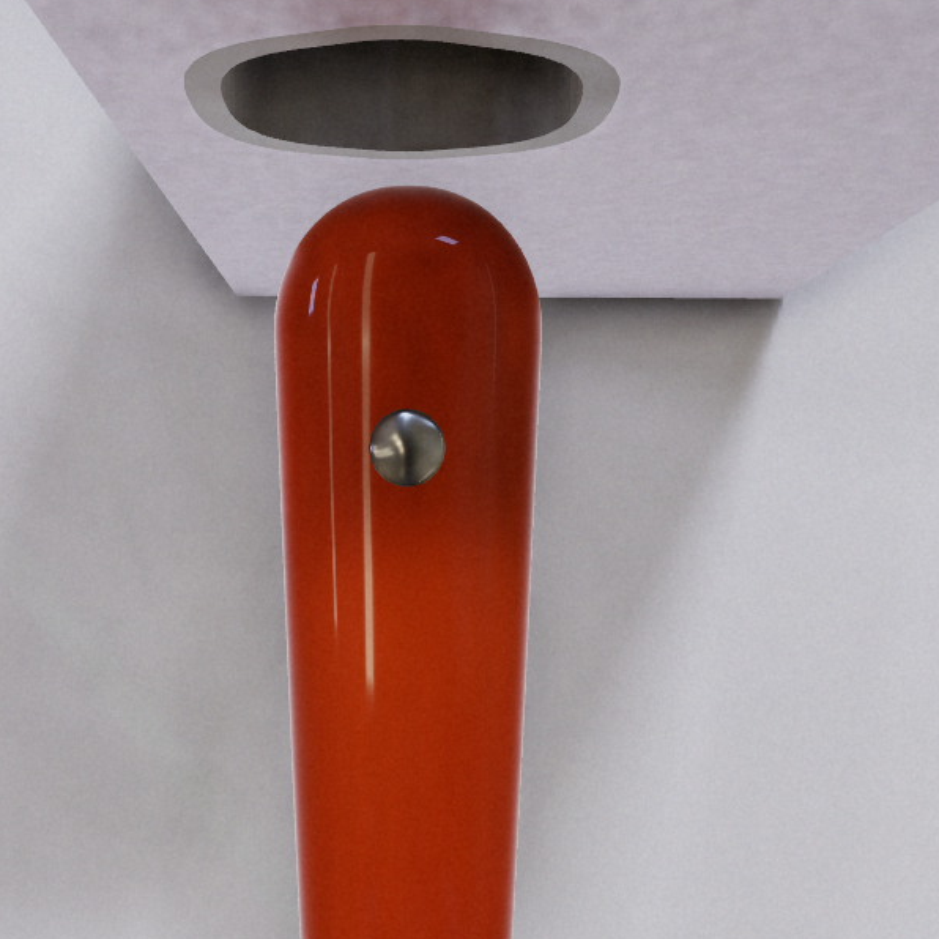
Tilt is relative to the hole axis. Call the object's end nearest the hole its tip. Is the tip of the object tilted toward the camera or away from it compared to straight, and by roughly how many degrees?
Toward the camera, 4°

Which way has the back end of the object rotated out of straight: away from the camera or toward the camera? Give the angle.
Away from the camera, 4°
